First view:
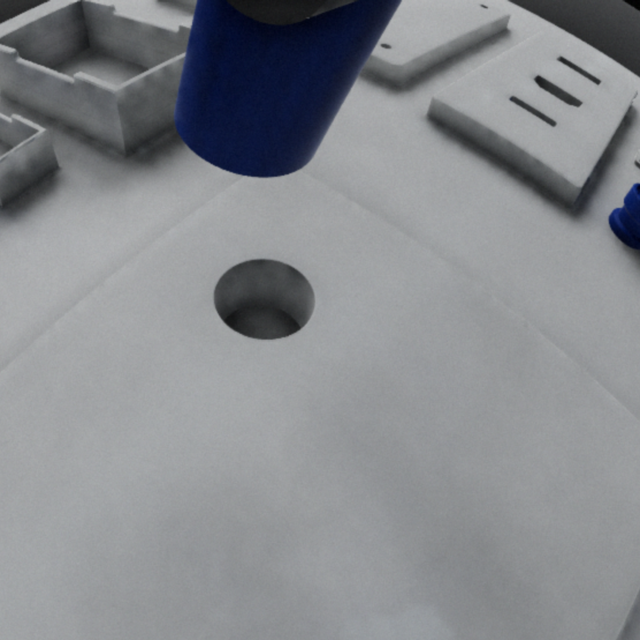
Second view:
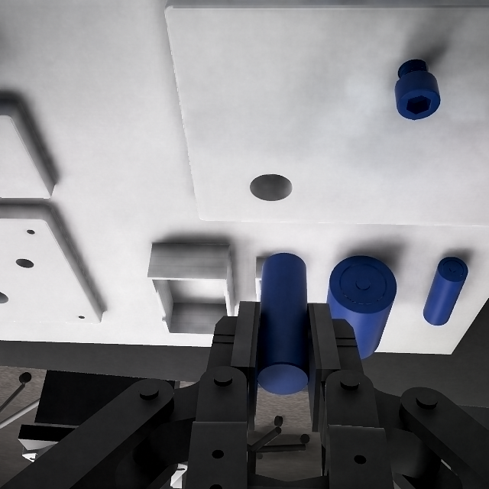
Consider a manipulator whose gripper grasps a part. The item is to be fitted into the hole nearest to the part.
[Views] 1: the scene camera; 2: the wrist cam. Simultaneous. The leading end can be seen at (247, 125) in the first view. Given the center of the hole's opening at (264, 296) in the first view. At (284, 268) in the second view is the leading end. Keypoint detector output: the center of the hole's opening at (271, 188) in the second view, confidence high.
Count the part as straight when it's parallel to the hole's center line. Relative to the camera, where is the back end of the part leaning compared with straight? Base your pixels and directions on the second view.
Toward the camera
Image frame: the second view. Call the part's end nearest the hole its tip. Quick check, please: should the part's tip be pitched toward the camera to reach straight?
Yes
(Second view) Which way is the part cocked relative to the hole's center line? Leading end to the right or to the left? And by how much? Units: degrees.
0.3° right
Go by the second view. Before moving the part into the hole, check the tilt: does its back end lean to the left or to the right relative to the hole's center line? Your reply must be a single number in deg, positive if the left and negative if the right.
0.3
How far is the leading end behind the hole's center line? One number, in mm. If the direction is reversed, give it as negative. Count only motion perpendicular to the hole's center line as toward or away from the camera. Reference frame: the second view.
0
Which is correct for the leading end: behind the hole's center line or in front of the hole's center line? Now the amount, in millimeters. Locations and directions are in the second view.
0 mm
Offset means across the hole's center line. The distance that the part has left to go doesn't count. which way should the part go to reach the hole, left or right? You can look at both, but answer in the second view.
left
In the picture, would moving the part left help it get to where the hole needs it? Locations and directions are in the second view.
Yes
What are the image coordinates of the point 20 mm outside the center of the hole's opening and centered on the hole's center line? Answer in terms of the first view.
(272, 210)
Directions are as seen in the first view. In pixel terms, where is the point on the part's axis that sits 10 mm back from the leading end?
(271, 58)
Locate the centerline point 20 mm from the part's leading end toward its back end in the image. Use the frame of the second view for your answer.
(283, 308)
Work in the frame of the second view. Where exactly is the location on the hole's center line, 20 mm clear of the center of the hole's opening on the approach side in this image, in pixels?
(270, 229)
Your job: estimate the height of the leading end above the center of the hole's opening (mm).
37
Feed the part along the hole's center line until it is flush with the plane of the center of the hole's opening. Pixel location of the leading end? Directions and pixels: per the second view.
(285, 188)
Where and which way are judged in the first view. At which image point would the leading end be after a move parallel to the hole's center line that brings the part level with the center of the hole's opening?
(241, 315)
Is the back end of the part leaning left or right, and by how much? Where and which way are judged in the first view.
Right, 12.8°
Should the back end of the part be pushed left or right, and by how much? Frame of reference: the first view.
Left, 12.8°
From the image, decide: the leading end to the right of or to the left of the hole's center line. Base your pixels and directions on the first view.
left
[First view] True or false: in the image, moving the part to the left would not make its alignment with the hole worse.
False
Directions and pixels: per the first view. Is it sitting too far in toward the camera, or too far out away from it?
Too far in toward the camera
